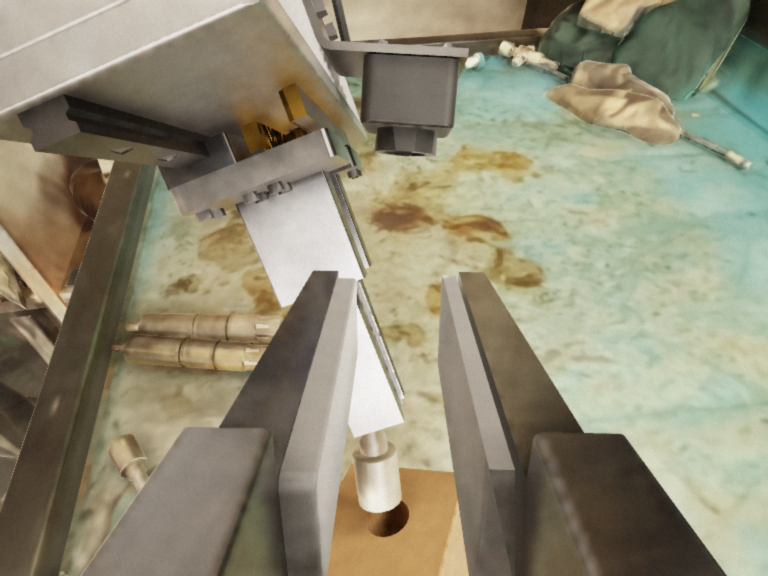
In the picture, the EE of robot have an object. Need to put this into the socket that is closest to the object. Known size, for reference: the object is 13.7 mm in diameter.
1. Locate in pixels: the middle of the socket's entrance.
(387, 517)

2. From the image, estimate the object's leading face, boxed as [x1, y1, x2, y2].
[358, 486, 401, 513]

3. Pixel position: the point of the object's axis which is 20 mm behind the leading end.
(373, 441)

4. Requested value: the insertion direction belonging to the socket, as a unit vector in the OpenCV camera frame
[0.25, 0.89, 0.39]

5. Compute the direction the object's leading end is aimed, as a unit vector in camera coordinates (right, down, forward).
[0.11, 0.98, 0.18]

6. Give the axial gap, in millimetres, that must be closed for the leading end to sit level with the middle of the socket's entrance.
8.6 mm

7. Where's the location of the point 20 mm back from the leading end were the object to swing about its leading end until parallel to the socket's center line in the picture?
(363, 452)

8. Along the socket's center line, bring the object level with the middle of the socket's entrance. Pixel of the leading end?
(387, 518)

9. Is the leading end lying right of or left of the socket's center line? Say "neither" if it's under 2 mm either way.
neither

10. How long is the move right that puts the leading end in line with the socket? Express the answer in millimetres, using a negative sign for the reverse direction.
0.3

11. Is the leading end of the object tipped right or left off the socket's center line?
Left

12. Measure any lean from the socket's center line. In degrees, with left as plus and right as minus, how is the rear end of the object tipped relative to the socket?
-11°

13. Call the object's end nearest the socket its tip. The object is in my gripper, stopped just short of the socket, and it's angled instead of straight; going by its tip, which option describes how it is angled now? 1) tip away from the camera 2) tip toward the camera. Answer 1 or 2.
2

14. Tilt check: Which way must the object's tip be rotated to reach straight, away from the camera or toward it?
The tip must be rotated 10° away from the camera.

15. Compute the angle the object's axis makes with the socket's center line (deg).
15°
